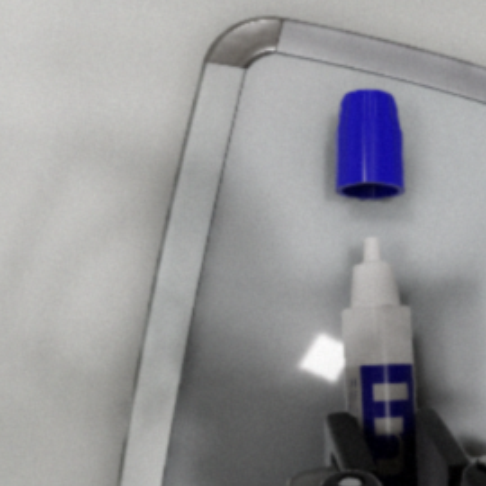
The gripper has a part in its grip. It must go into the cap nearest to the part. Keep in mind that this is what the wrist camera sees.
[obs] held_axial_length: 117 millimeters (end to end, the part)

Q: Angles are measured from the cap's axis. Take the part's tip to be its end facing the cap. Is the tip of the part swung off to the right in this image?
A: No.
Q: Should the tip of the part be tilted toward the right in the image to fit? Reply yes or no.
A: yes
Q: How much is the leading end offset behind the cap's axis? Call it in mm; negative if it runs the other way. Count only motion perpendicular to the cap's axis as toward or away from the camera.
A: -3.1
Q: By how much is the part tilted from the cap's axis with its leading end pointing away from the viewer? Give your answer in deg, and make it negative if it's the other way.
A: 2
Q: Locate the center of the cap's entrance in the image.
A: (370, 190)
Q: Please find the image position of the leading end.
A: (371, 239)
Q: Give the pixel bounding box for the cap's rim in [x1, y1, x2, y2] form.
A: [341, 183, 398, 197]
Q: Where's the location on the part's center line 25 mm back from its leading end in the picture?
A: (376, 335)
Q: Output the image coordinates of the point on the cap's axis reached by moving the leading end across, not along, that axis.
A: (370, 241)
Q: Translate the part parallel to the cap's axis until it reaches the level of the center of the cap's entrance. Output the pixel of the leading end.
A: (370, 187)
